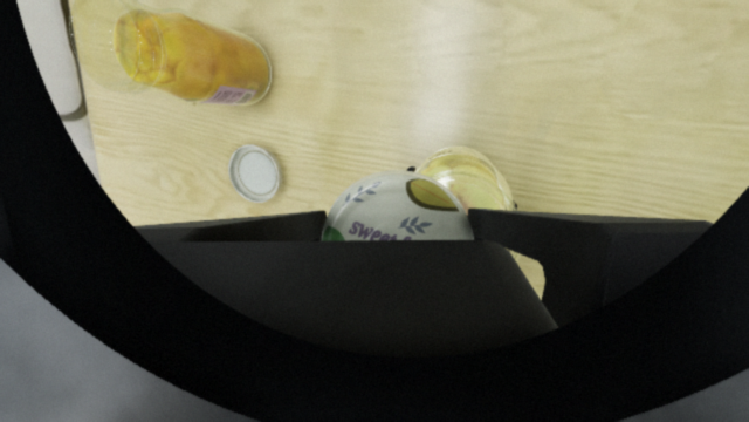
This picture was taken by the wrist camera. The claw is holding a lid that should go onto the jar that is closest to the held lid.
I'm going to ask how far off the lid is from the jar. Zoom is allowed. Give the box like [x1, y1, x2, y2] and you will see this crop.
[210, 10, 620, 420]
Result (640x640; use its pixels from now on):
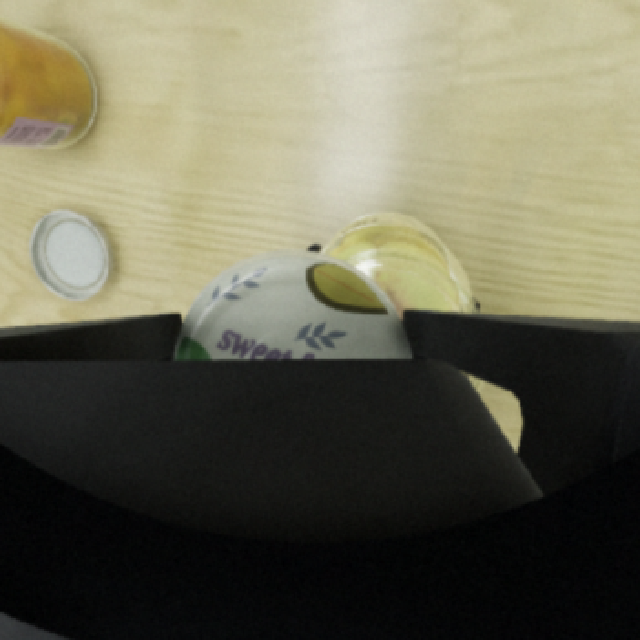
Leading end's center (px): (291, 363)
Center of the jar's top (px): (378, 361)
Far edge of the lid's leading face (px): (267, 460)
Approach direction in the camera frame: [0.26, -0.28, 0.92]
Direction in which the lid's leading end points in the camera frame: [0.09, -0.28, 0.96]
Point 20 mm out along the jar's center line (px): (376, 395)
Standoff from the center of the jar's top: 8.2 mm
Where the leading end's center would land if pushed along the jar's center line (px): (296, 352)

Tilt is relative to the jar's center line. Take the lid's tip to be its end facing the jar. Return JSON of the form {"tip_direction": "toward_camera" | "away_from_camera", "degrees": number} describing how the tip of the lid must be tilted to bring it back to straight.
{"tip_direction": "toward_camera", "degrees": 2.6}

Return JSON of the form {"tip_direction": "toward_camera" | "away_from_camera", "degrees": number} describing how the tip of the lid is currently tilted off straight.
{"tip_direction": "away_from_camera", "degrees": 2.6}

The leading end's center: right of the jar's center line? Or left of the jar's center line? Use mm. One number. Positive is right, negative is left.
-21.6

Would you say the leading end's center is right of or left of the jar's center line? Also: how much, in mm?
Left, 21.6 mm

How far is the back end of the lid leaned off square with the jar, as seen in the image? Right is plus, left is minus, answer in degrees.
9.6°

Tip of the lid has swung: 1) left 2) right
1
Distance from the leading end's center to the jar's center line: 22.0 mm
